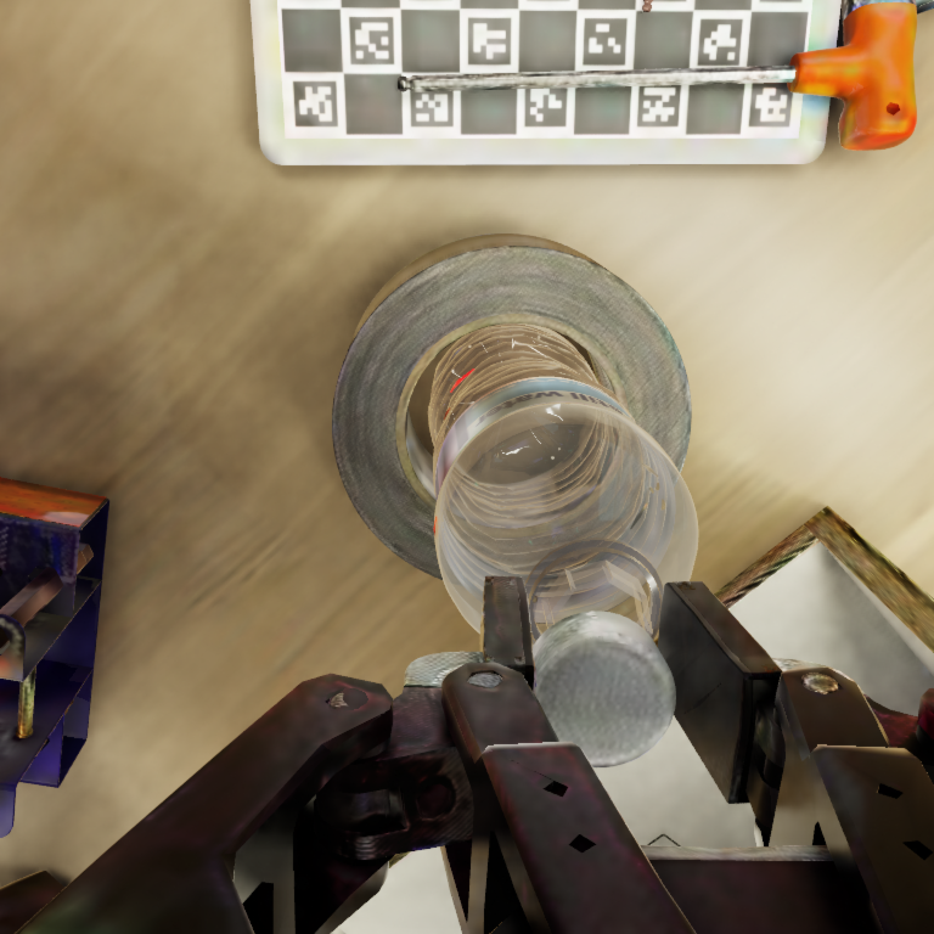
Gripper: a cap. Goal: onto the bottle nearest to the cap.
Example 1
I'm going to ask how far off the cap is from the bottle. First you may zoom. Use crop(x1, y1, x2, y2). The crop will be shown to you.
crop(440, 500, 710, 770)
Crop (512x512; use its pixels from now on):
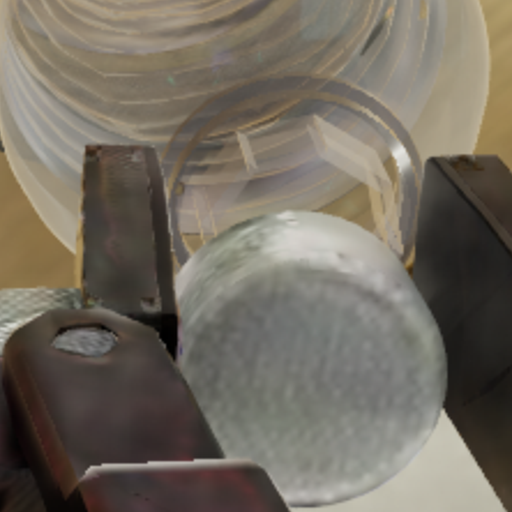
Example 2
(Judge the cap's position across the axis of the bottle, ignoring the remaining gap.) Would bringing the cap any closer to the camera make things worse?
No
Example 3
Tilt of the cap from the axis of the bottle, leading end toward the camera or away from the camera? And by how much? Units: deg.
Away, 1 degree
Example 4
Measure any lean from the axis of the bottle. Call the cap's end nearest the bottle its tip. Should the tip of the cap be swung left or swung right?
It should be swung right.
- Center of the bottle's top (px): x=301, y=239
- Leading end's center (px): x=290, y=334
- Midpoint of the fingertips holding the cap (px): x=285, y=239
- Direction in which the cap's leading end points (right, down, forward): [-0.06, -0.29, 0.96]
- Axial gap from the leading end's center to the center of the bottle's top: 0.0121 m
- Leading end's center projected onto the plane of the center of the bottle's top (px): x=270, y=271
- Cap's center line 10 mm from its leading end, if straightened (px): x=308, y=393
